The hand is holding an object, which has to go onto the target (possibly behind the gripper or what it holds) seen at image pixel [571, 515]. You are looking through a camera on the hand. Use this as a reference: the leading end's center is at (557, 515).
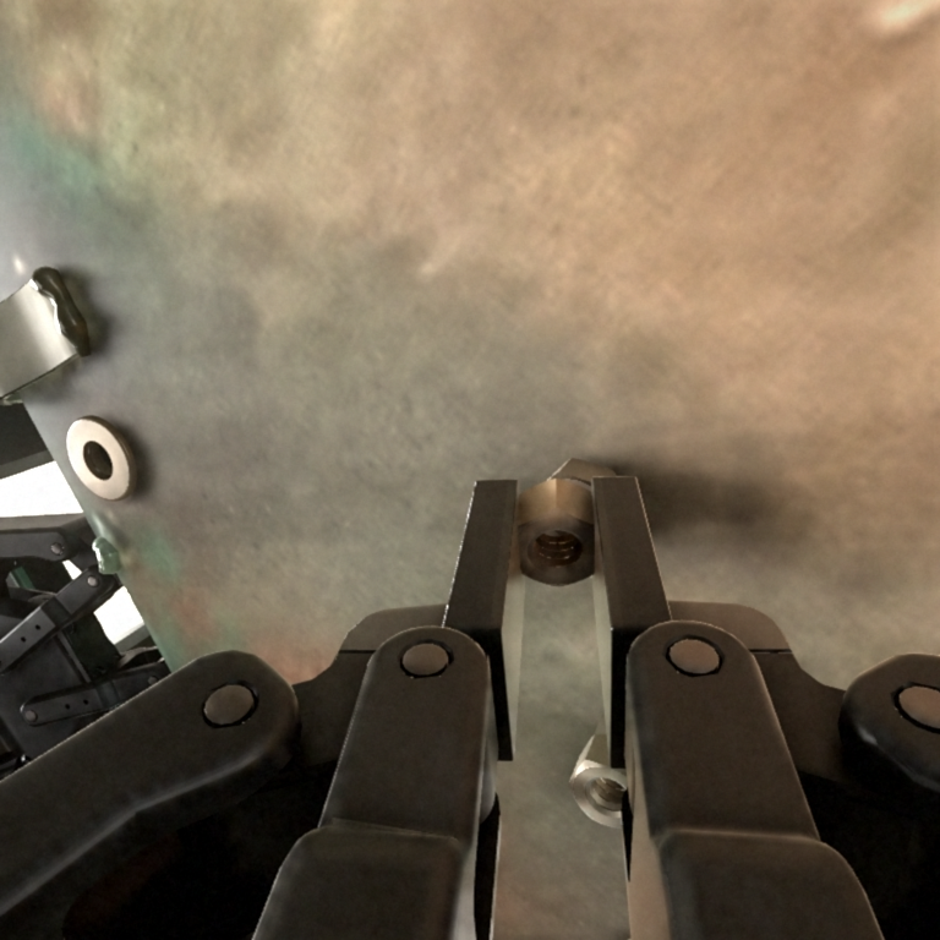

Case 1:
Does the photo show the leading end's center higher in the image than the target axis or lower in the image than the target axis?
higher

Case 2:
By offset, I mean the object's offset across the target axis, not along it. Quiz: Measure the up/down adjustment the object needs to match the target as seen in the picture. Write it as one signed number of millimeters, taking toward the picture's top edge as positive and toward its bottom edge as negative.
-3.4 mm

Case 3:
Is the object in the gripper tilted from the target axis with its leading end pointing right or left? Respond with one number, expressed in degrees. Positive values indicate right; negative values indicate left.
-18

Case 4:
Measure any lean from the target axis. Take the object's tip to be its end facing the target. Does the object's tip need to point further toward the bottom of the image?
Yes

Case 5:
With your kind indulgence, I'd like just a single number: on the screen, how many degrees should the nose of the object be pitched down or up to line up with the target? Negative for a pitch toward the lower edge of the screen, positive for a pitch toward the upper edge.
-14°
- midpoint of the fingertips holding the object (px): (557, 532)
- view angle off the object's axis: 39 deg
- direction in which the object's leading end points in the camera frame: [0.10, -0.58, 0.81]
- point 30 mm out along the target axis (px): (507, 600)
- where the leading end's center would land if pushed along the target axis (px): (571, 497)
